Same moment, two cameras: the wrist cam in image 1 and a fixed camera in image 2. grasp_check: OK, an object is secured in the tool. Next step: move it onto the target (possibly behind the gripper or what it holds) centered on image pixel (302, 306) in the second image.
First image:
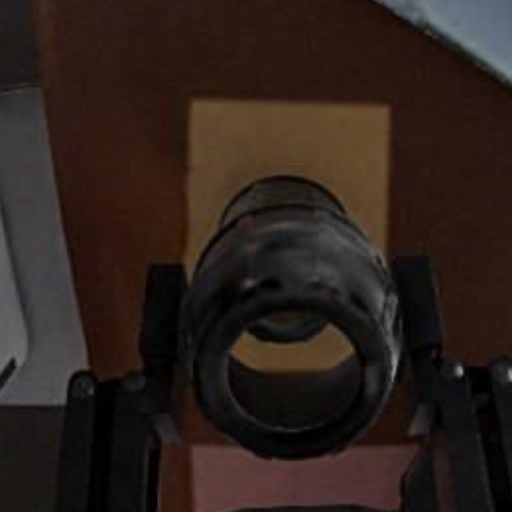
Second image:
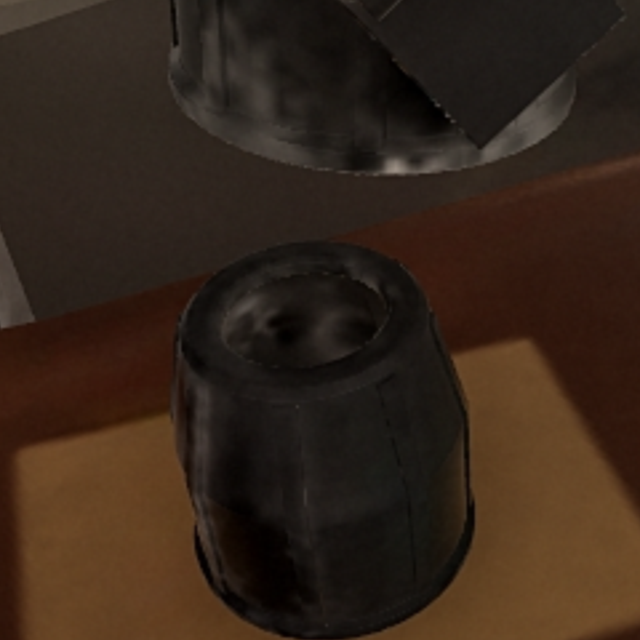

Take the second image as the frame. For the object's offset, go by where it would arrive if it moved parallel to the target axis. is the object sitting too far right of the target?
yes
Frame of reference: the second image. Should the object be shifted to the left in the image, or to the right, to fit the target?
It should be shifted to the left.
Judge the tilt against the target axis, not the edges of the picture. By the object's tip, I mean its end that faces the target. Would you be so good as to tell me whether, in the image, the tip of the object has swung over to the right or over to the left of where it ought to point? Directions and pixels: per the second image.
It has swung 6° over to the left.
